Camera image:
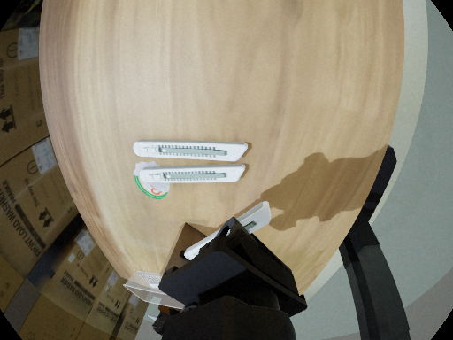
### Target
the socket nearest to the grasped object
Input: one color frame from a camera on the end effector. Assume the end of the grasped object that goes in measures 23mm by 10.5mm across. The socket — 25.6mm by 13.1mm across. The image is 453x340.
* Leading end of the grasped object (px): (188, 256)
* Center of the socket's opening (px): (187, 256)
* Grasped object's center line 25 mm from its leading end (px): (197, 251)
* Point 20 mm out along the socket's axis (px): (194, 252)
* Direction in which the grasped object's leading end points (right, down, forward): [-0.66, 0.58, 0.47]

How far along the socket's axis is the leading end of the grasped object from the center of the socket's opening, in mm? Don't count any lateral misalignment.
Unclear from this far: roughly 2 to 32 mm. A closer look would settle it.
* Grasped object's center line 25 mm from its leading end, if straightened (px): (197, 250)
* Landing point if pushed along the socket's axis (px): (186, 257)

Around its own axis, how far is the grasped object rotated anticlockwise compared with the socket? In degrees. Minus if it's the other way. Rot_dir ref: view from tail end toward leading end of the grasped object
1

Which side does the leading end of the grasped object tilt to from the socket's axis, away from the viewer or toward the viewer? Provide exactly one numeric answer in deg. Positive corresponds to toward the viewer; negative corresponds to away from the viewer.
0

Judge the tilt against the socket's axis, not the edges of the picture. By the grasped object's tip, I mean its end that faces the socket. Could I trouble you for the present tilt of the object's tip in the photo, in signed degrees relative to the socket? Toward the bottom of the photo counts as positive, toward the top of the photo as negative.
-3°
